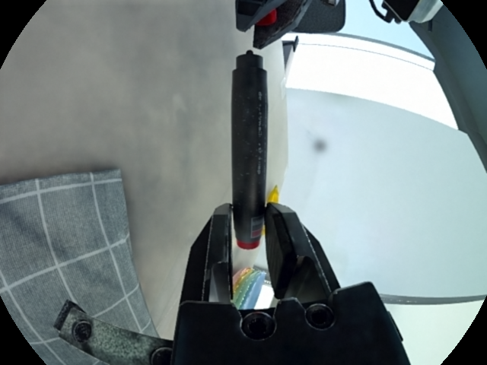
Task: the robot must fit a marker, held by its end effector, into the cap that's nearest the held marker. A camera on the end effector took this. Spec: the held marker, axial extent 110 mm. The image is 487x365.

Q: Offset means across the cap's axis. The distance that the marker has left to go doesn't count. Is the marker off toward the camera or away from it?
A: toward
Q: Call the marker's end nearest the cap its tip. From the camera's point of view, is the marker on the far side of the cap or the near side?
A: The near side
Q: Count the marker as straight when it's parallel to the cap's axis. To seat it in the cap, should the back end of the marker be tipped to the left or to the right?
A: left
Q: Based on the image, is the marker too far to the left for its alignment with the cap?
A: Yes
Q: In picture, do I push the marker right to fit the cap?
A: Yes
